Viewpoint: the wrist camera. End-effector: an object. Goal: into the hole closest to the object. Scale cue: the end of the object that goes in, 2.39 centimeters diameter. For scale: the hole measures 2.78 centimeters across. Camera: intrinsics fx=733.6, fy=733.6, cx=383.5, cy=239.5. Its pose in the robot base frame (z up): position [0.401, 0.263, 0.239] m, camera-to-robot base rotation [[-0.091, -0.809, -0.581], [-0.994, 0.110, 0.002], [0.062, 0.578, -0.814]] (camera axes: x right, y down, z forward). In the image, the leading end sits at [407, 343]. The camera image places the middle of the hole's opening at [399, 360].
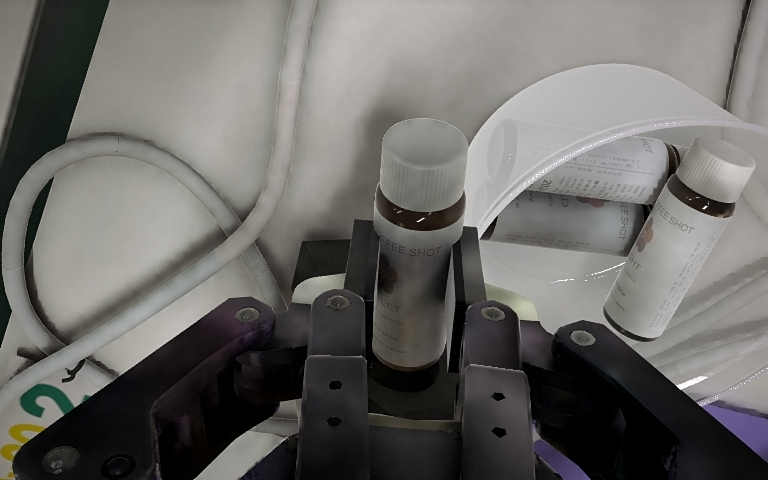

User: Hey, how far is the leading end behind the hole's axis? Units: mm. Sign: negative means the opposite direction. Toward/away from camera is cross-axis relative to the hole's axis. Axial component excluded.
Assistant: -4.3
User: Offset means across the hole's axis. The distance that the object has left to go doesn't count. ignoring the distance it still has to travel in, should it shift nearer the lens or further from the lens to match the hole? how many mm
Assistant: further from the lens, 4.3 mm
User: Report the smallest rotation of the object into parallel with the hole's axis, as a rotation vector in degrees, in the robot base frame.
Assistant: [3, 8, -13]
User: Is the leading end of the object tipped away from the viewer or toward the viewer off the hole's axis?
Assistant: away
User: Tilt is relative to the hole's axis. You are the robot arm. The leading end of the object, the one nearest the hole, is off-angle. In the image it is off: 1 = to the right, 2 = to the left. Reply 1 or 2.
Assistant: 1
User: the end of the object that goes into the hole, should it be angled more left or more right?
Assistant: left
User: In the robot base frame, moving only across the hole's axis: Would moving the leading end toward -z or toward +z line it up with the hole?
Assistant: -z
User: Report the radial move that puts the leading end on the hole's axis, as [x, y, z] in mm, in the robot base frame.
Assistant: [-0.3, -0.8, -4.3]
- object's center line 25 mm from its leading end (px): [412, 289]
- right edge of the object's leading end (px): [443, 353]
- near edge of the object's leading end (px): [397, 372]
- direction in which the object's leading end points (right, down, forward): [-0.04, 0.73, 0.69]
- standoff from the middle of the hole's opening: 11.6 mm
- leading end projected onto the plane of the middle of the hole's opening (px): [397, 369]
